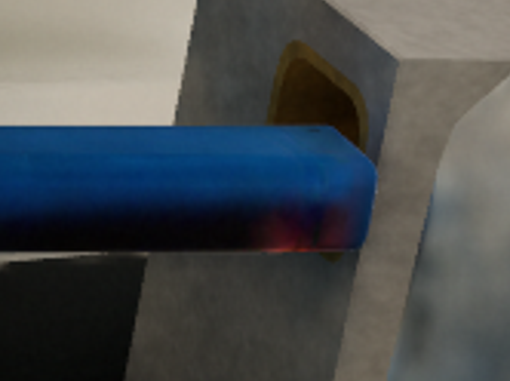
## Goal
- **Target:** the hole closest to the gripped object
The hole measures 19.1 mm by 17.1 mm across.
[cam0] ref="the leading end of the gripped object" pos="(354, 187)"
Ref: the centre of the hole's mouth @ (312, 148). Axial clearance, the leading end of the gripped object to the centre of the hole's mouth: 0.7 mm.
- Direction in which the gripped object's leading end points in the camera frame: [0.89, 0.01, 0.45]
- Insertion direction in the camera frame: [0.90, 0.01, 0.43]
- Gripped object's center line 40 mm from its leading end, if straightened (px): (23, 188)
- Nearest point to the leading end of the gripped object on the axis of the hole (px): (306, 148)
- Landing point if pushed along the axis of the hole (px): (360, 187)

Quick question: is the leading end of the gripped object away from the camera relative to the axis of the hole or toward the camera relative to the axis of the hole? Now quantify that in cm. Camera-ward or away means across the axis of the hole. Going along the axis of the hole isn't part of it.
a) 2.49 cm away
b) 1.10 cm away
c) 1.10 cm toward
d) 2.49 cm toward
c

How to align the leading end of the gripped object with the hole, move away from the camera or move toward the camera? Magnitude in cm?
Away, 1.10 cm

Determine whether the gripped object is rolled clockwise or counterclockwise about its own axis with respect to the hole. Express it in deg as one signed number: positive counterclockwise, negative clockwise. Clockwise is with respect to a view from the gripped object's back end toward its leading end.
0

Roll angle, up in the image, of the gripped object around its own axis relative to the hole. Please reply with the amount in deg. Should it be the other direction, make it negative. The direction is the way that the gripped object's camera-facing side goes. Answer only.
0

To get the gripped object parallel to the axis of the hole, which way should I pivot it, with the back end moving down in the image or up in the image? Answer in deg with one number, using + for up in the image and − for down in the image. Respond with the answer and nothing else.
0

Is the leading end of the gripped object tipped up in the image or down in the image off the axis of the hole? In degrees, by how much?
0 degrees

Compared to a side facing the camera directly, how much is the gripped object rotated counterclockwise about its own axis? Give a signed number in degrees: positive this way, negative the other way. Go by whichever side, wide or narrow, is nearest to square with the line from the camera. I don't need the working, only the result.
-23
